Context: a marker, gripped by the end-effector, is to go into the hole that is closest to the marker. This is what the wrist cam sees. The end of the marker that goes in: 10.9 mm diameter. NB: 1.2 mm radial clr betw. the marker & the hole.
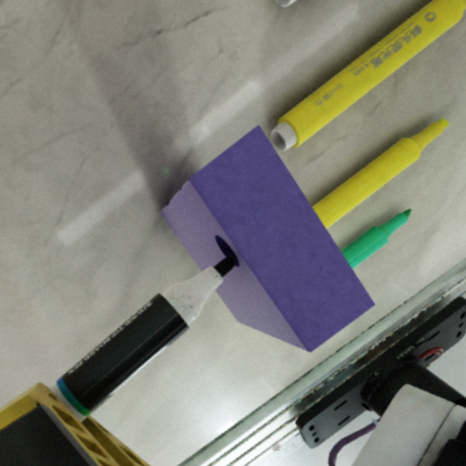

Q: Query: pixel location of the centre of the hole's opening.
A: (227, 251)
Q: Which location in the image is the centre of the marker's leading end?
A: (234, 257)
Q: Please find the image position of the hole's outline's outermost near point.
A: (230, 248)
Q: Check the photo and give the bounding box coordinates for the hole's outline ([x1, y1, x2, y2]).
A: [215, 235, 239, 266]
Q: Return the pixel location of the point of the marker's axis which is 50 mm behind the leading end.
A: (118, 358)
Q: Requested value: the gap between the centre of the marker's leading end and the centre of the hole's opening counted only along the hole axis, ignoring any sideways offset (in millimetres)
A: 1.0 mm
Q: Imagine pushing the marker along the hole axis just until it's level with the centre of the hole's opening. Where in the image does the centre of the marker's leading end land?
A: (237, 256)
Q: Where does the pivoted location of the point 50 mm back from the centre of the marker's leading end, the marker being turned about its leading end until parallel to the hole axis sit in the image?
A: (112, 350)
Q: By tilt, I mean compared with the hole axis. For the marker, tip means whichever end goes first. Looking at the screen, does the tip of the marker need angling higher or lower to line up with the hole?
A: Lower
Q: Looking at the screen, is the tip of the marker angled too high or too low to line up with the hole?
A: Too high
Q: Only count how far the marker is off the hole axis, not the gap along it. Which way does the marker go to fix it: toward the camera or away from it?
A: Away from the camera, 6.9 mm.
